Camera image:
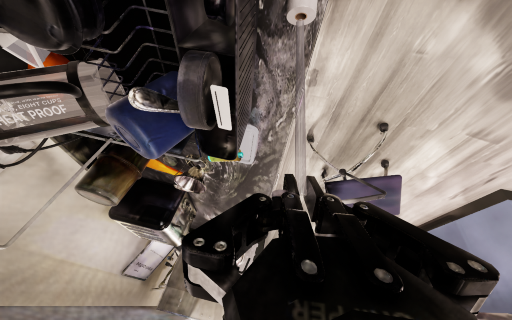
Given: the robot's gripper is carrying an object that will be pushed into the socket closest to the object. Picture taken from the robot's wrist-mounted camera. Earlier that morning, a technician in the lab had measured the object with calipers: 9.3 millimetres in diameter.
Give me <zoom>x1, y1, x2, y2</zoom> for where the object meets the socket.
<zoom>250, 0, 350, 100</zoom>
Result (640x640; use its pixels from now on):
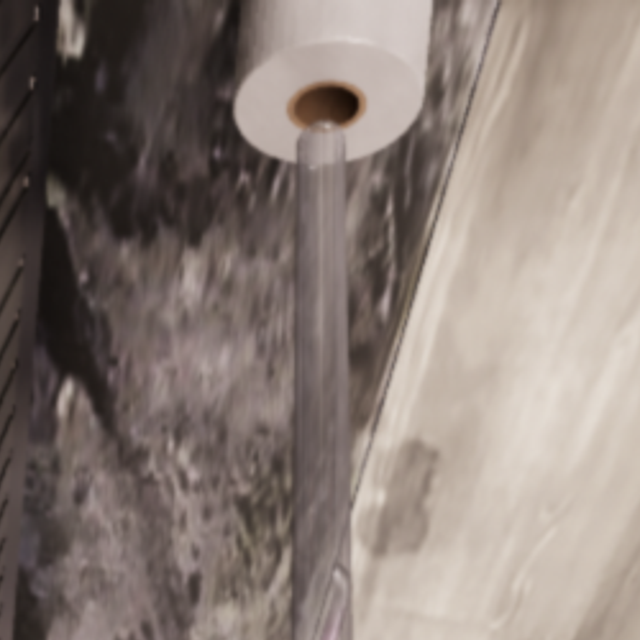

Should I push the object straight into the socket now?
No. Tilt the object's rear end 3.2° to the left and 27.4° away from the viewer, pivoting on its leading end. Then slide it straight in.

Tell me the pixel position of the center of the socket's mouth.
[326, 107]

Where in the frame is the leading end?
[320, 145]

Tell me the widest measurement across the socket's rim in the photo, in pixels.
66 px

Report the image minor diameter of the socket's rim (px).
42 px

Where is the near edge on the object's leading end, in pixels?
[322, 119]

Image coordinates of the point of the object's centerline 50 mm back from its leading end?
[321, 324]

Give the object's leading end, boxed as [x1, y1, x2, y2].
[296, 119, 345, 169]

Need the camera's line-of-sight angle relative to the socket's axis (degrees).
57.8°

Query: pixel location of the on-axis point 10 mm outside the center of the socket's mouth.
[321, 161]

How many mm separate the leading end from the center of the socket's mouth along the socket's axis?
7.2 mm

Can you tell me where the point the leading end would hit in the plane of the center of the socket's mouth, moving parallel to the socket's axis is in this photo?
[323, 106]
